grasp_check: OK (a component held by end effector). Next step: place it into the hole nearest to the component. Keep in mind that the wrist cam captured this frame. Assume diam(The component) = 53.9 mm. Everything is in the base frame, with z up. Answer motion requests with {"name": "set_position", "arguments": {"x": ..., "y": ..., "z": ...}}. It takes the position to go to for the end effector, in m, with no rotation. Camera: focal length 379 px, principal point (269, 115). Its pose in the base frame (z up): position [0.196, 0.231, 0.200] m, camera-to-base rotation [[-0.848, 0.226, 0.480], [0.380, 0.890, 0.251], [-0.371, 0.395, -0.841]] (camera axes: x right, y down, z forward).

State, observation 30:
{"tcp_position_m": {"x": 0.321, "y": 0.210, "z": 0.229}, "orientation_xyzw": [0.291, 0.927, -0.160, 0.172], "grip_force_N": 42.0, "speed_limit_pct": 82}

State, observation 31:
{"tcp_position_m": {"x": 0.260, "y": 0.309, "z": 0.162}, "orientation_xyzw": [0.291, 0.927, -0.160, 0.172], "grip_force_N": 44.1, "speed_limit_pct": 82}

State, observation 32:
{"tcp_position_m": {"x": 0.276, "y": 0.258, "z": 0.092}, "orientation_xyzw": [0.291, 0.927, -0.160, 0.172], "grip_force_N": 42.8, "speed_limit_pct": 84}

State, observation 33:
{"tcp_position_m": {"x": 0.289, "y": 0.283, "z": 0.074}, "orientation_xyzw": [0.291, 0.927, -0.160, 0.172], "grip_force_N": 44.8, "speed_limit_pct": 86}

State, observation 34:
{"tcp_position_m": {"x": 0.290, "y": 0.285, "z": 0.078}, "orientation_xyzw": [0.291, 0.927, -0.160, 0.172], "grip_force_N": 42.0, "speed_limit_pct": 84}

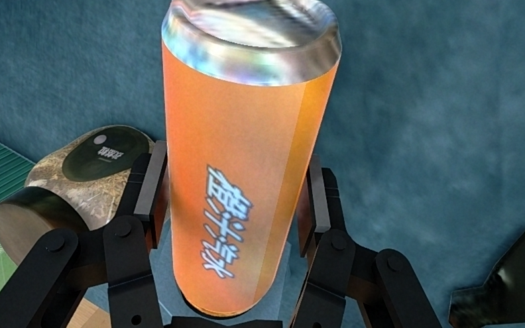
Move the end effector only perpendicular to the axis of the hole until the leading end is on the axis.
{"name": "set_position", "arguments": {"x": 0.291, "y": 0.282, "z": 0.076}}
